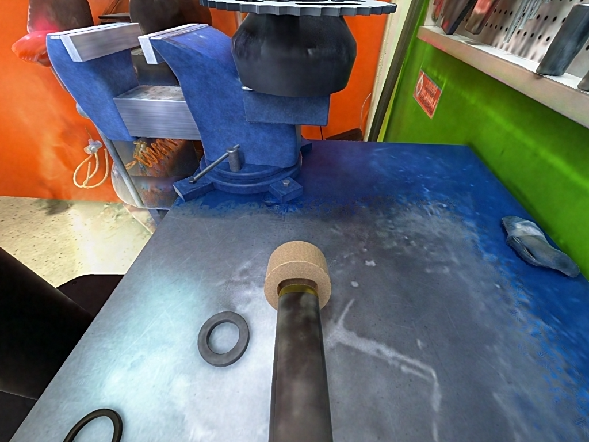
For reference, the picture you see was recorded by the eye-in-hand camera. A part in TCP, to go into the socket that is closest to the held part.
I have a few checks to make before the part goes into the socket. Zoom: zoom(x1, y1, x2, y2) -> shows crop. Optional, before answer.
zoom(170, 202, 410, 442)
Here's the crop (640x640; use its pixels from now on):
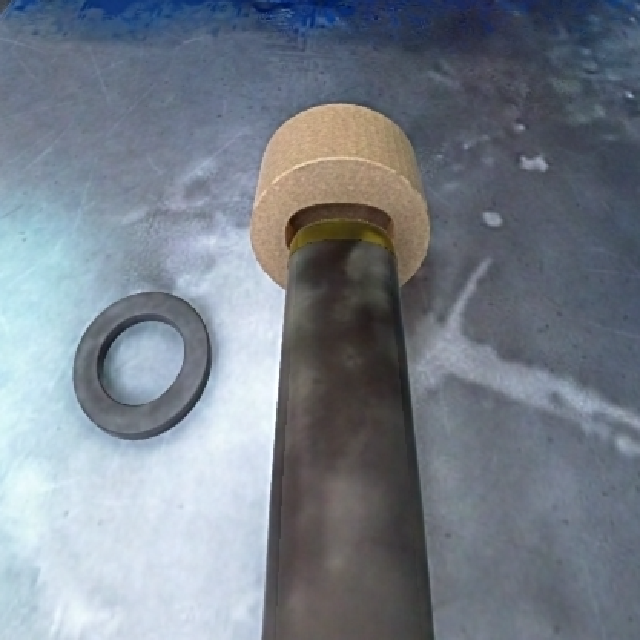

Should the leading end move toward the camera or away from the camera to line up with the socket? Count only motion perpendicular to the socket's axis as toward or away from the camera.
Toward

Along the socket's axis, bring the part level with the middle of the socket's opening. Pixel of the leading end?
(341, 243)

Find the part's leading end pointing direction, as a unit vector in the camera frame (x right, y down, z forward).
[0.00, -0.38, 0.93]

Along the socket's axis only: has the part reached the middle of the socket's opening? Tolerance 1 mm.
Yes

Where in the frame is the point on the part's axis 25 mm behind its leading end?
(343, 308)

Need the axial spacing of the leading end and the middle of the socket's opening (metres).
0.0004 m

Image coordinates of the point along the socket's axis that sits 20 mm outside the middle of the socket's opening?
(341, 285)

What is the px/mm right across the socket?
3.5

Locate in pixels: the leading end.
(341, 244)

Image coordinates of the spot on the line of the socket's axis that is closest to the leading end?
(340, 236)

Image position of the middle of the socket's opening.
(340, 235)
